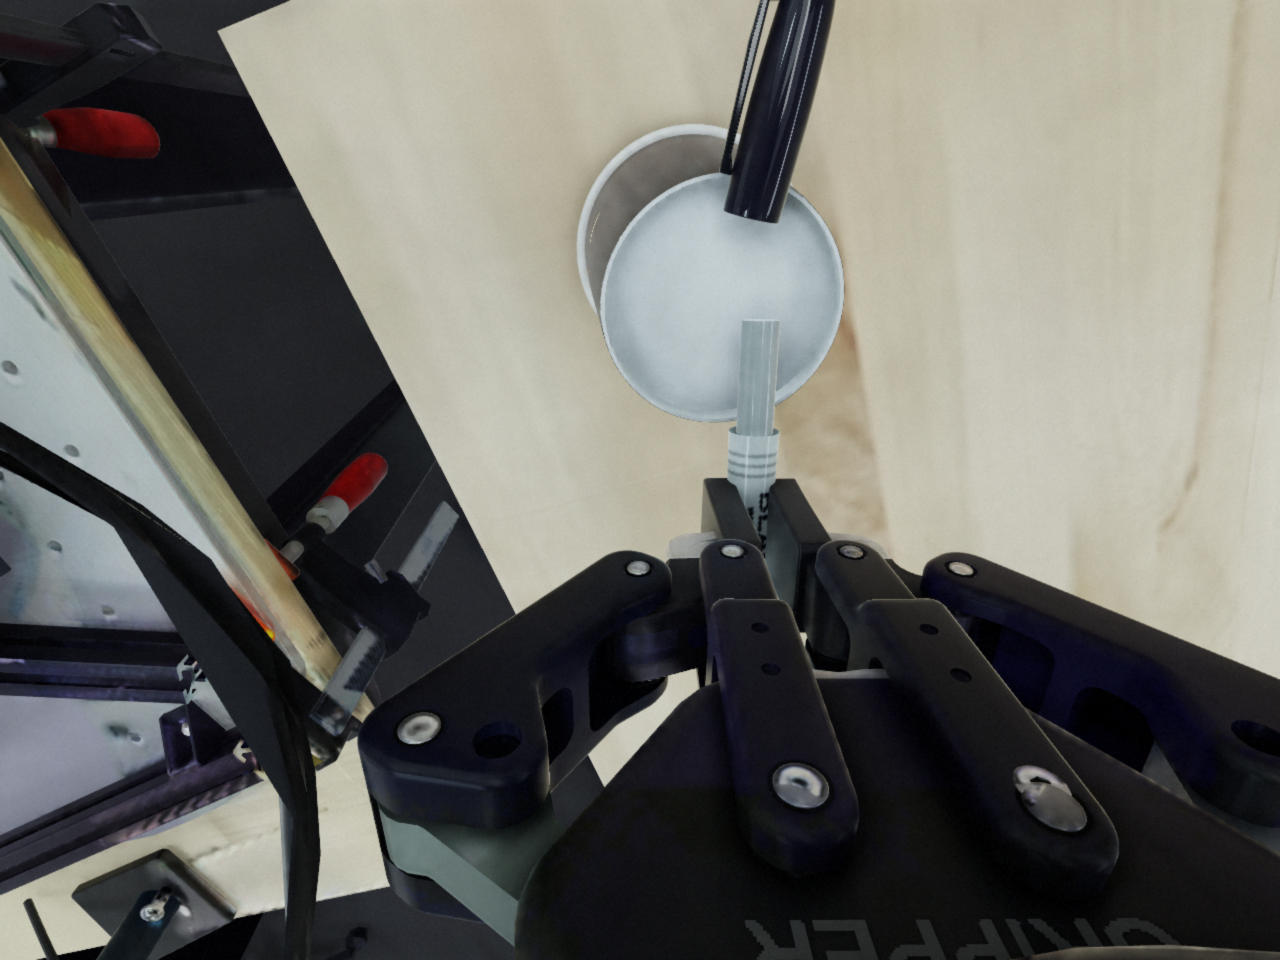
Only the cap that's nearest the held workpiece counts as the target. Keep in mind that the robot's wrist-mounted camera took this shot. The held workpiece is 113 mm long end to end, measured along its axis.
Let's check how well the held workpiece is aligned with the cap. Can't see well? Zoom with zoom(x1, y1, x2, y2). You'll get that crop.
zoom(640, 60, 1010, 430)
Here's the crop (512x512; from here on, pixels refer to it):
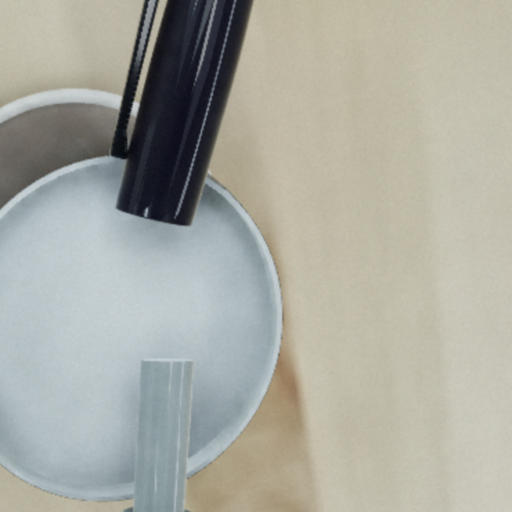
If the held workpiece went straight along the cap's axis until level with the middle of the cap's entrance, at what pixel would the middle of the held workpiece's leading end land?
(204, 231)
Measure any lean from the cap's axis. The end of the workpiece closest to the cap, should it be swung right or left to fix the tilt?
It should be swung right.
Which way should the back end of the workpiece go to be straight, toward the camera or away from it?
Away from the camera, by 8°.
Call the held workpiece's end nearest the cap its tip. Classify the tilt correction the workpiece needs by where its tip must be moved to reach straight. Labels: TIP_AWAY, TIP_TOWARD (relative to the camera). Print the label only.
TIP_TOWARD
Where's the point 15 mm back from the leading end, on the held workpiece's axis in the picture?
(162, 448)
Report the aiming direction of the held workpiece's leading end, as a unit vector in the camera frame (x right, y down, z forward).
[0.00, -0.95, -0.30]
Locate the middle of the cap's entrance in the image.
(152, 218)
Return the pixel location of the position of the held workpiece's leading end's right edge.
(194, 360)
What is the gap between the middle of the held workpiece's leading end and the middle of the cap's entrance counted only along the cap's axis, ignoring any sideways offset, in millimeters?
20.8
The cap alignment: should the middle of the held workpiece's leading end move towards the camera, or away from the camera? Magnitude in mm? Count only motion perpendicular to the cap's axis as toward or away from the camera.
Hard to tell from this view: somewhere between 2.0 mm towards and 13.0 mm away. I'd look again from closer, or from another side.
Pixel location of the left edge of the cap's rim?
(121, 210)
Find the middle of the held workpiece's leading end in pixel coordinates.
(167, 359)
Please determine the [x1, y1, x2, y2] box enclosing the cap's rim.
[121, 210, 184, 225]
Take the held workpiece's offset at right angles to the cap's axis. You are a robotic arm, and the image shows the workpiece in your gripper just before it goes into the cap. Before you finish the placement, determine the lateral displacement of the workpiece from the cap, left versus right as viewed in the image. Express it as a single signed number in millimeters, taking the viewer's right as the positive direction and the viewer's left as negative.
+8.6 mm
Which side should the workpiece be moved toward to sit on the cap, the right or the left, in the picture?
left
